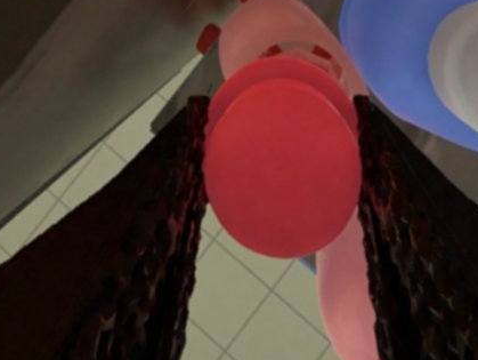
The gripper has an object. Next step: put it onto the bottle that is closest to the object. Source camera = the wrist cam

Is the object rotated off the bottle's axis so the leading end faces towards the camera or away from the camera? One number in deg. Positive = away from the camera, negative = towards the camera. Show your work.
If it were straight, the object would be seen about 20° from end-on
It's seen about 13° from end-on
Its tail end leans 20 - 13 = 7° towards the camera, so its leading end points away from the camera
Answer: 7

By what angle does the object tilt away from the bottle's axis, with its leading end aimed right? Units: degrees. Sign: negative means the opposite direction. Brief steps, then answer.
Leading end at (281,134)
20 mm back along its center line: (282,159)
If it were straight, that would be at (281,173)
The difference has a component of 1.8 px right
At about 5.24 px/mm, that's 1.8 / 5.24 = 0.3 mm
Its tail end leans asin(0.3 / 20) = 1° that way, so its leading end points left
Answer: -1

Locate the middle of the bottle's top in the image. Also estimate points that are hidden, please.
(296,101)

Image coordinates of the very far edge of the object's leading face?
(285,218)

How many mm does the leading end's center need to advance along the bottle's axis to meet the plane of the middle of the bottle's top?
26.5 mm

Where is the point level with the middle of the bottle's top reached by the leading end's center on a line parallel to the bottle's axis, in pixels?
(281,101)

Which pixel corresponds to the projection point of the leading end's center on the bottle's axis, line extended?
(300,134)
